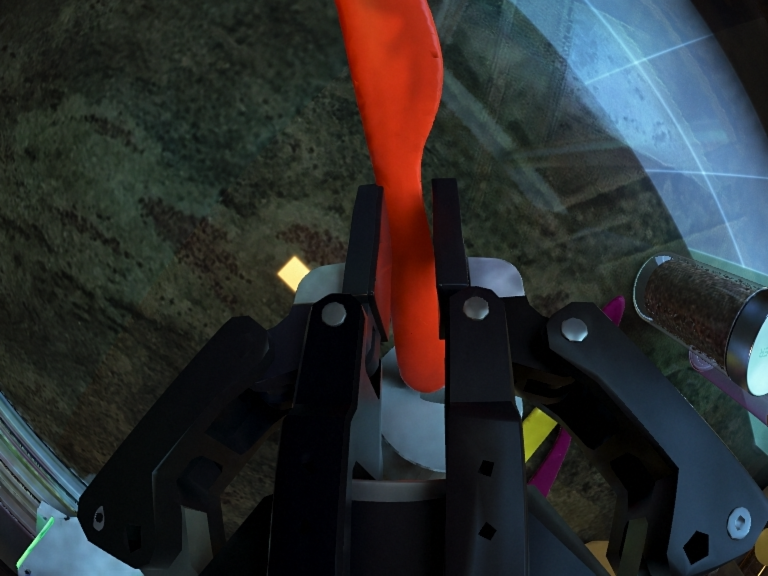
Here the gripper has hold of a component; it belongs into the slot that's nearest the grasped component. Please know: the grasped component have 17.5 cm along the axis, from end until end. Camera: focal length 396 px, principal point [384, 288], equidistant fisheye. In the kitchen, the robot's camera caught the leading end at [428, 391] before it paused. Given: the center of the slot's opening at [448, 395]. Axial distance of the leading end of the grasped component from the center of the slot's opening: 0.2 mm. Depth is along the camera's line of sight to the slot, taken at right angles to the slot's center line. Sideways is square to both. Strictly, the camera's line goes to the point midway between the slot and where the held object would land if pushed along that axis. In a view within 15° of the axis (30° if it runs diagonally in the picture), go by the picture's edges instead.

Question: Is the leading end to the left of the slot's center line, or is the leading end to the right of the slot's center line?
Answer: Left
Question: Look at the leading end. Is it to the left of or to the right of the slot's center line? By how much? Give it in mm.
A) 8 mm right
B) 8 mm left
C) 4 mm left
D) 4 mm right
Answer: B
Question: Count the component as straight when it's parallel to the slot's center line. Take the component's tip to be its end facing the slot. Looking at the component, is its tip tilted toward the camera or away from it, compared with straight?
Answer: toward
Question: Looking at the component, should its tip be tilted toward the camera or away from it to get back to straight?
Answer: away
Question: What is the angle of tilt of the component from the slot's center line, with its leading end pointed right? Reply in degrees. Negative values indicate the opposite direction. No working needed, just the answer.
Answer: 17
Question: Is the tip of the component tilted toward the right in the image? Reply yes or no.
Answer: yes
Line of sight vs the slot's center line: 30°
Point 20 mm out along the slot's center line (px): [460, 370]
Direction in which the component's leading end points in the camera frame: [0.15, 0.80, 0.58]
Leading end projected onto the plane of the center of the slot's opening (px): [428, 392]
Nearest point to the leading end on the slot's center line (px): [448, 395]
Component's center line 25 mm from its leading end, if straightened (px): [441, 357]
